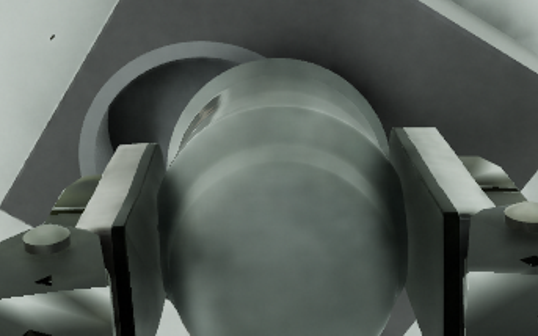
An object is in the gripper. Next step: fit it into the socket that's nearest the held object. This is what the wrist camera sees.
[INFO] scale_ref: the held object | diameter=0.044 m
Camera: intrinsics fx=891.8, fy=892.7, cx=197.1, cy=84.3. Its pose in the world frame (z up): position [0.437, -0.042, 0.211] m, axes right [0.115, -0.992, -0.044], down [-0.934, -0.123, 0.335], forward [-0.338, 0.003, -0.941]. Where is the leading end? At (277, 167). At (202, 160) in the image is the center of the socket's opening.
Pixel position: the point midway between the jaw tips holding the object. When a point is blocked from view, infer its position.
(279, 199)
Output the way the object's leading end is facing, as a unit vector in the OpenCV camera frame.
[0.08, -0.11, 0.99]
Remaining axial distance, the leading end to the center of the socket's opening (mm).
6 mm
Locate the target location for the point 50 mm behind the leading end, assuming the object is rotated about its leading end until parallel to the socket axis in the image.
(291, 310)
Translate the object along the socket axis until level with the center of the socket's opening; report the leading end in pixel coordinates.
(276, 154)
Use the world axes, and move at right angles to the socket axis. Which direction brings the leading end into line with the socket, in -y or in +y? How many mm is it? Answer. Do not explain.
+y, 15 mm
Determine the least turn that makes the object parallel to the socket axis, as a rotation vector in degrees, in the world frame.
[4, -13, 0]
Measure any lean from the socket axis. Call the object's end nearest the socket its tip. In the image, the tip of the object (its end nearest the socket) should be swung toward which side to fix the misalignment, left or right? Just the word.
left
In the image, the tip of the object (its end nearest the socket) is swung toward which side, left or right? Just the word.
right
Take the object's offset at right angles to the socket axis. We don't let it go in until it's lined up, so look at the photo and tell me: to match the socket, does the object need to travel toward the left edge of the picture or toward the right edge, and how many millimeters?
Toward the left edge, 15 mm
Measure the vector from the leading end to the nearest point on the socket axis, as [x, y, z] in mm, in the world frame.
[-3.5, 15.0, 0.0]
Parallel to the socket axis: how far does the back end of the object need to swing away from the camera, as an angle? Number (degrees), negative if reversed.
13.3
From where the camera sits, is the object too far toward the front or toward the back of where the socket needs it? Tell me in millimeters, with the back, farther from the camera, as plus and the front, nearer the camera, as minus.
-2 mm
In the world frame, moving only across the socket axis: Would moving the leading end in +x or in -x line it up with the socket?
-x
